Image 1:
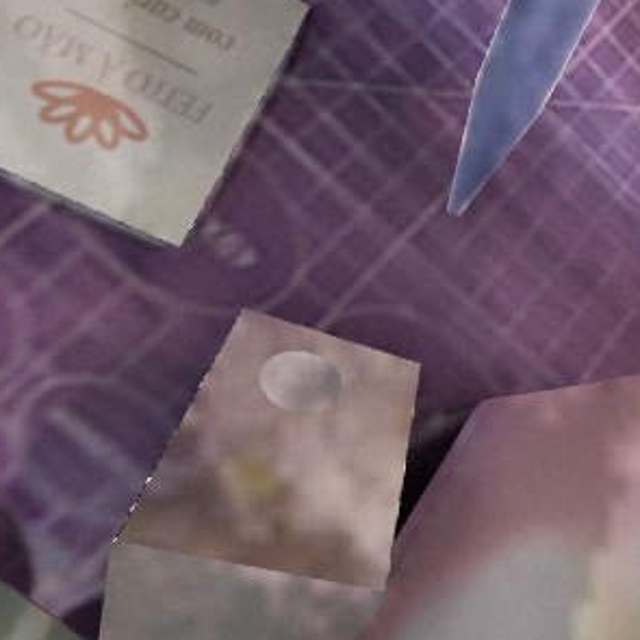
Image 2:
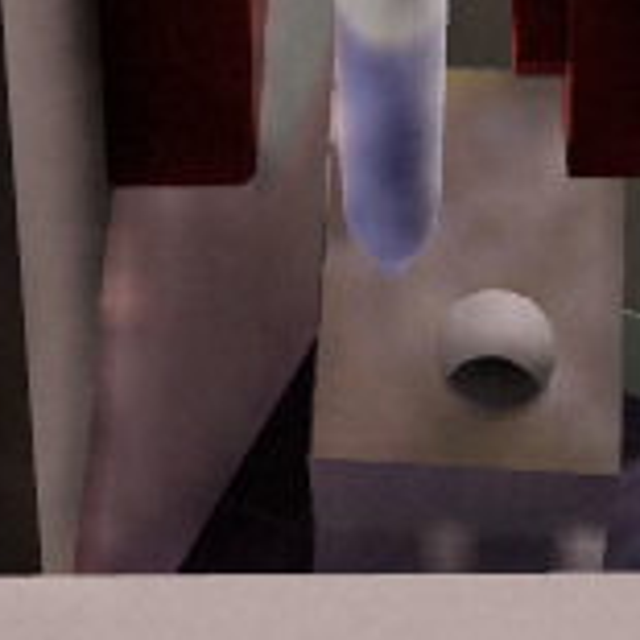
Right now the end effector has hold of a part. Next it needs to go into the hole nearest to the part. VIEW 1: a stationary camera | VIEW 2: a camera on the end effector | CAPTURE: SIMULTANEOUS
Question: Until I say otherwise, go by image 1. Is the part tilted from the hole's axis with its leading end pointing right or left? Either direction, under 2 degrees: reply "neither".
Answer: neither
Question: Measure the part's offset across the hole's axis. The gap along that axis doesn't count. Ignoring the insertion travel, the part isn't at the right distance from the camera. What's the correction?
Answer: Bring it closer to the camera.
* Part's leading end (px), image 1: [453, 211]
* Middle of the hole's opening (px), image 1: [302, 380]
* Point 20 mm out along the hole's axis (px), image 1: [345, 267]
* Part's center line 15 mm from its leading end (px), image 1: [512, 87]
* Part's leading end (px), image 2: [391, 270]
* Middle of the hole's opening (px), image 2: [496, 351]
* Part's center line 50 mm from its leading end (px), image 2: [390, 33]
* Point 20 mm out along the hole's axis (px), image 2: [501, 285]
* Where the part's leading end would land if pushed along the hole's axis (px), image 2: [394, 372]
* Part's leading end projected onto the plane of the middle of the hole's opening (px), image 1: [369, 387]
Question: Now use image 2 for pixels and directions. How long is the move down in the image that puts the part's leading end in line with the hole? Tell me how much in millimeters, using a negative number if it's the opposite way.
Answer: -1.8
